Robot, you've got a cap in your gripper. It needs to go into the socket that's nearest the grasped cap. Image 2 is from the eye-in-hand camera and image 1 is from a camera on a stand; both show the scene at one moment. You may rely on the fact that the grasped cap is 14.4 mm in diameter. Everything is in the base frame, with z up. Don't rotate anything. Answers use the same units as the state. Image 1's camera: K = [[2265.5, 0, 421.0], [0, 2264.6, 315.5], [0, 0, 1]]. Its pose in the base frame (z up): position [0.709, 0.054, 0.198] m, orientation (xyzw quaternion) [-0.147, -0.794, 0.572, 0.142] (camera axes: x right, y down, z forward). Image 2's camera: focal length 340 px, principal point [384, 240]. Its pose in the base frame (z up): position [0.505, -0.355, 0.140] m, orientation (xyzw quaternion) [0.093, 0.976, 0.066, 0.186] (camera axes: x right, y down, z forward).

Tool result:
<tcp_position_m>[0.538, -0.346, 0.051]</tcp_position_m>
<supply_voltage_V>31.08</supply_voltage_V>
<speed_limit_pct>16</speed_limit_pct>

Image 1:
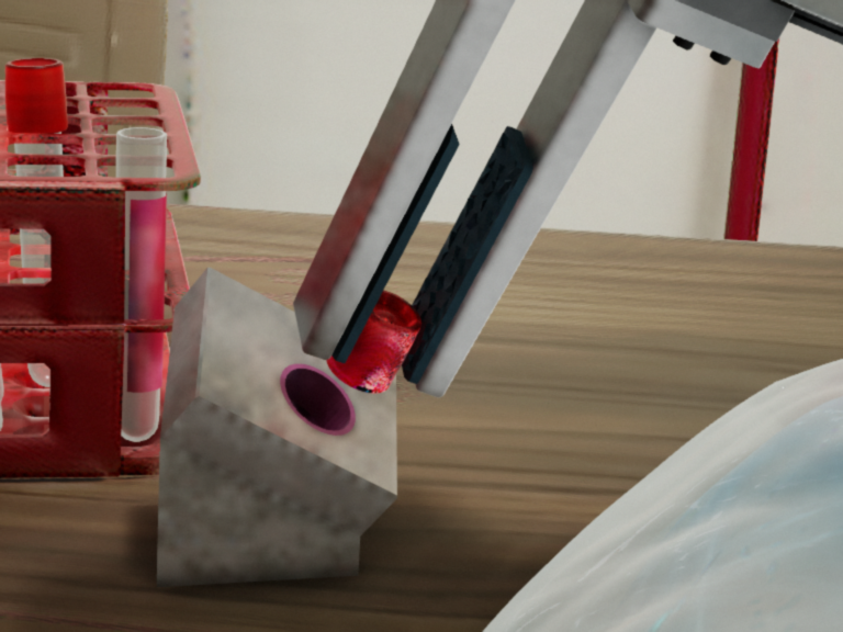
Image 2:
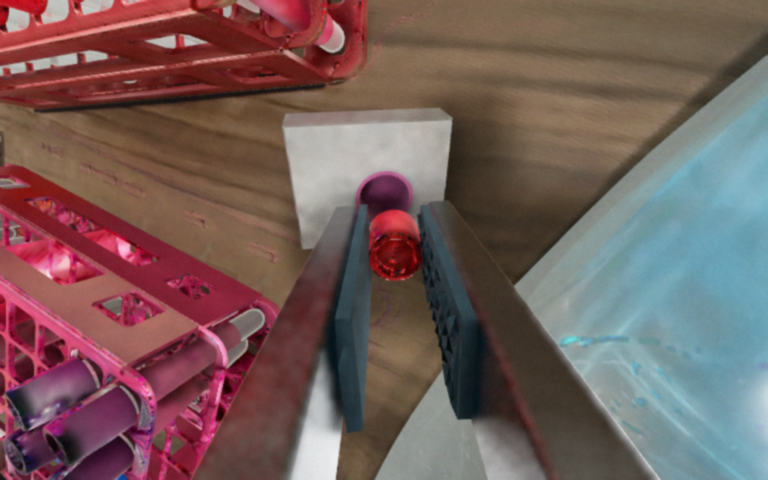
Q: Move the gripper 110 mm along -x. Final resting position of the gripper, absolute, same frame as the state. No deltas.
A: [0.428, -0.346, 0.051]
